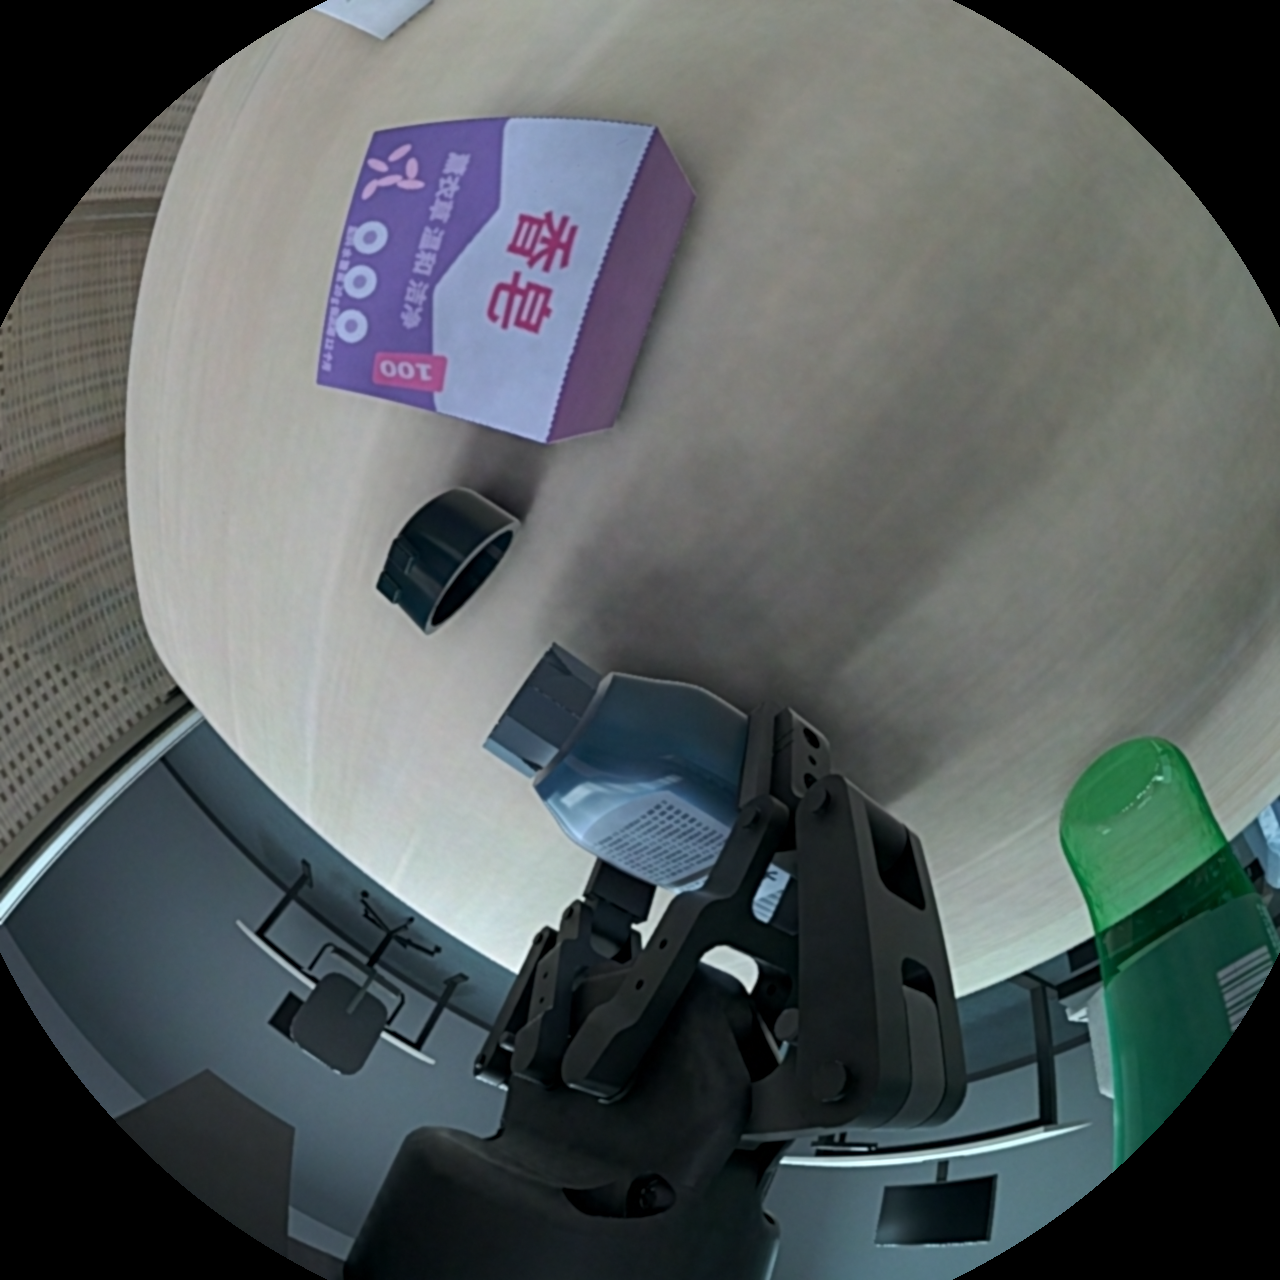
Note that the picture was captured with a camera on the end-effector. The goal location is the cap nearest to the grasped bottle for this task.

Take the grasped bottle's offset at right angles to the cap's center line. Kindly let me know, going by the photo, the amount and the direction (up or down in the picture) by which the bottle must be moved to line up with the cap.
Up, 16.1 mm
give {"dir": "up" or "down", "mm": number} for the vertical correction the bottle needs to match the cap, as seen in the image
{"dir": "up", "mm": 16.1}
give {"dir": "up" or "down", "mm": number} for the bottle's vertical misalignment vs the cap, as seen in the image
{"dir": "down", "mm": 16.1}
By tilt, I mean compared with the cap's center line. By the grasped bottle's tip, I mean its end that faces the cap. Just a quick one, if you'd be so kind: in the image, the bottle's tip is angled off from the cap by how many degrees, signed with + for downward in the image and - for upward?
+4°
